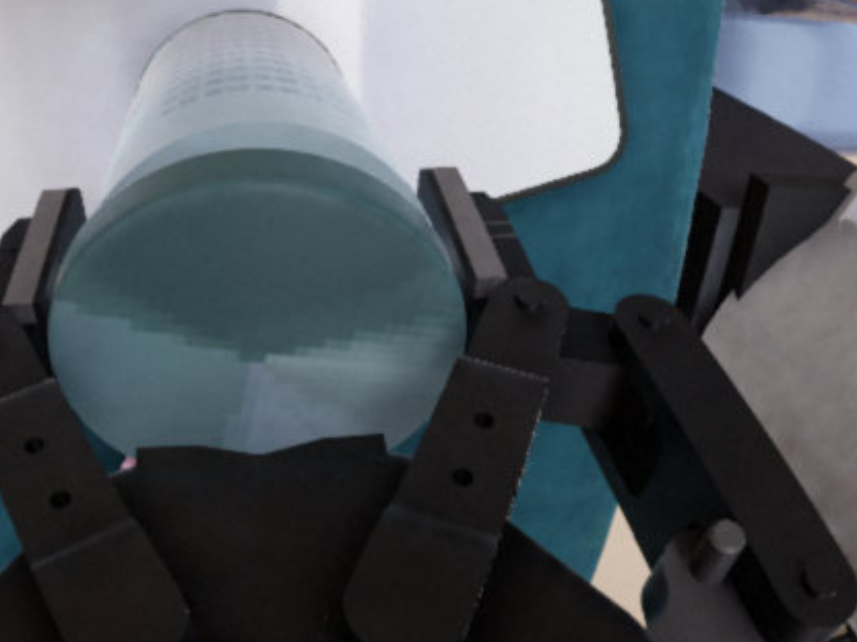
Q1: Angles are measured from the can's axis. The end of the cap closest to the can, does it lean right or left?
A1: It leans right.
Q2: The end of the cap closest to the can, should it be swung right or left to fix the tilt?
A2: It should be swung left.
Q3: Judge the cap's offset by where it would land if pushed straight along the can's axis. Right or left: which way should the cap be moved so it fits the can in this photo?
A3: right
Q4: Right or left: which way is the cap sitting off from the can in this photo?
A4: left
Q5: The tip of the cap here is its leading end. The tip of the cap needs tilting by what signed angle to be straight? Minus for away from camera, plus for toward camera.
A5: -11°
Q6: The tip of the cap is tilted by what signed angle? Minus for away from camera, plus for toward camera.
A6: +11°
